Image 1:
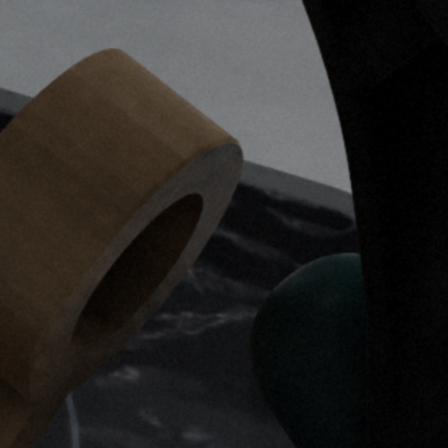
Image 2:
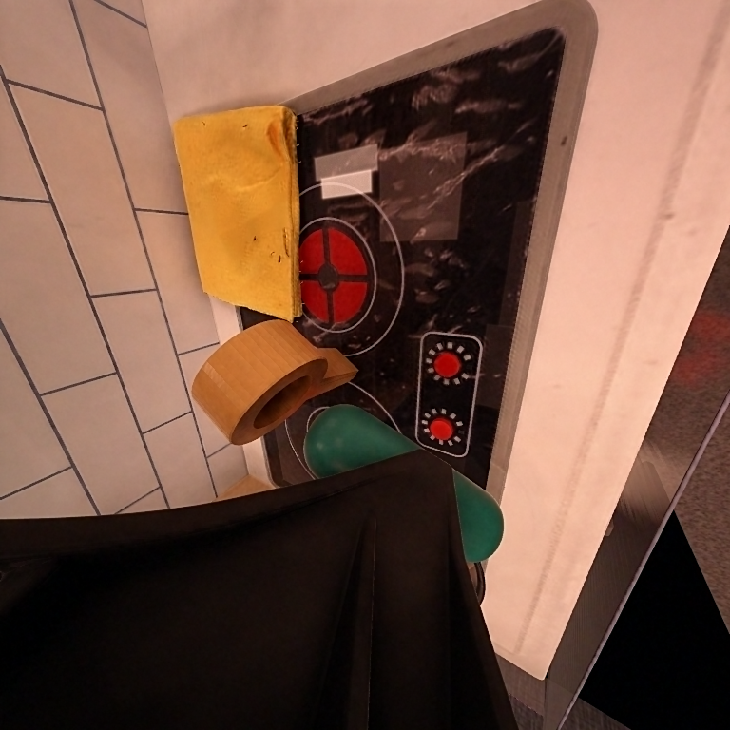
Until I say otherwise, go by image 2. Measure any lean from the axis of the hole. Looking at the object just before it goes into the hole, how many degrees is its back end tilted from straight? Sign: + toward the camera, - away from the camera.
-10.6°

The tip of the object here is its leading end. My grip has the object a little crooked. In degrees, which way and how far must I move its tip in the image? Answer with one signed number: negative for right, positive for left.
-14.1°

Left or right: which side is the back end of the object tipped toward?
Right

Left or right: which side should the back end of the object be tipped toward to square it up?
Left

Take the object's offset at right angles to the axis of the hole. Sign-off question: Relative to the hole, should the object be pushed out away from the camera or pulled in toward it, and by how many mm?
Out away from the camera, 13 mm

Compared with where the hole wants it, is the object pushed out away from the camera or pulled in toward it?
Pulled in
